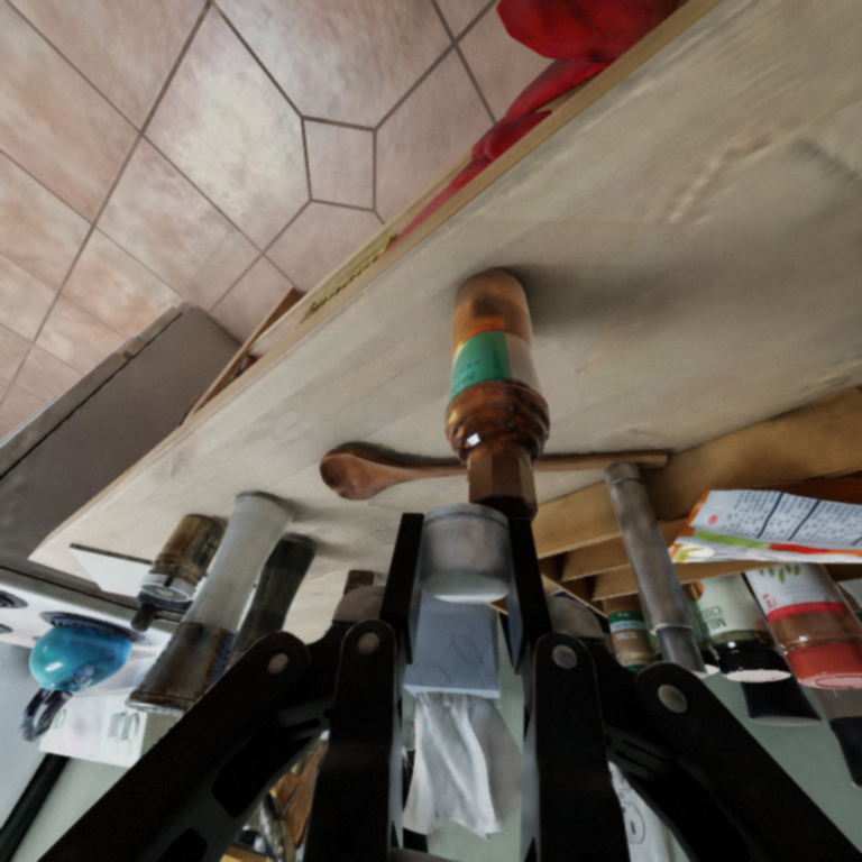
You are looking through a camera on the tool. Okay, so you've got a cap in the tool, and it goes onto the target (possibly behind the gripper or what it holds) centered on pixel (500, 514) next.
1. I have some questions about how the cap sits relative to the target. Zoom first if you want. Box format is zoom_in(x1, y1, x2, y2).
zoom_in(320, 460, 550, 690)
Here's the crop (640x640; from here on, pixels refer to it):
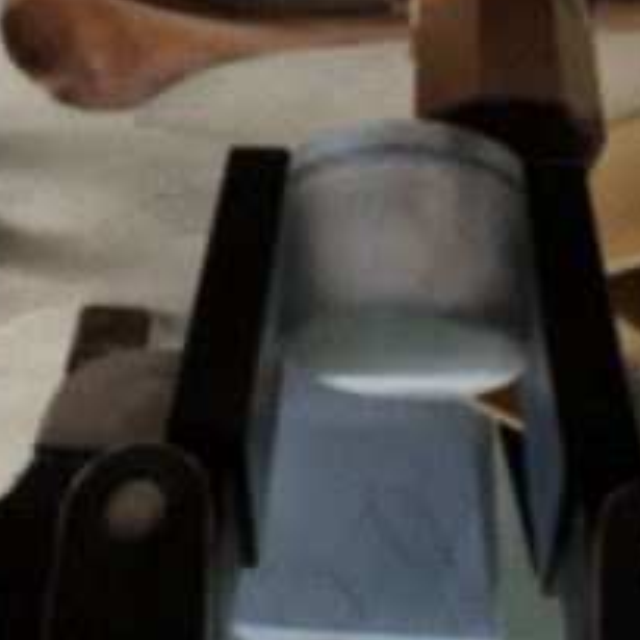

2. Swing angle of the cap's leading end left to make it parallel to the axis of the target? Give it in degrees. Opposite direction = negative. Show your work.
Leading end at (405, 184)
20 mm back along its center line: (401, 356)
If it were straight, that would be at (400, 355)
The difference has a component of 1.1 px right
At about 9.53 px/mm, that's 1.1 / 9.53 = 0.1 mm
Its rear end leans asin(0.1 / 20) = 0° that way
Answer: 0

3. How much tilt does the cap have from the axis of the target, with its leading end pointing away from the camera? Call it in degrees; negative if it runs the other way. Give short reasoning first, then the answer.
If it were straight, the cap would be seen about 60° from end-on
It's seen about 61° from end-on
Its rear end leans 61 - 60 = 1° farther from the camera, so its leading end points closer to the camera
Answer: -1

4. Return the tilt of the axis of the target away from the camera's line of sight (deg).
58

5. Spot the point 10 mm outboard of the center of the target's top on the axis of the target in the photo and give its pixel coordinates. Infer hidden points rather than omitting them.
(506, 227)

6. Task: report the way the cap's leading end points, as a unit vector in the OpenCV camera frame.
[0.08, -0.73, 0.68]

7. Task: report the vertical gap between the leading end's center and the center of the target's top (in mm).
5.0

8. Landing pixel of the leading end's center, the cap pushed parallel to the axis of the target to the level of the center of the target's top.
(406, 147)

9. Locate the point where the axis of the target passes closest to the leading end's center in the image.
(504, 188)
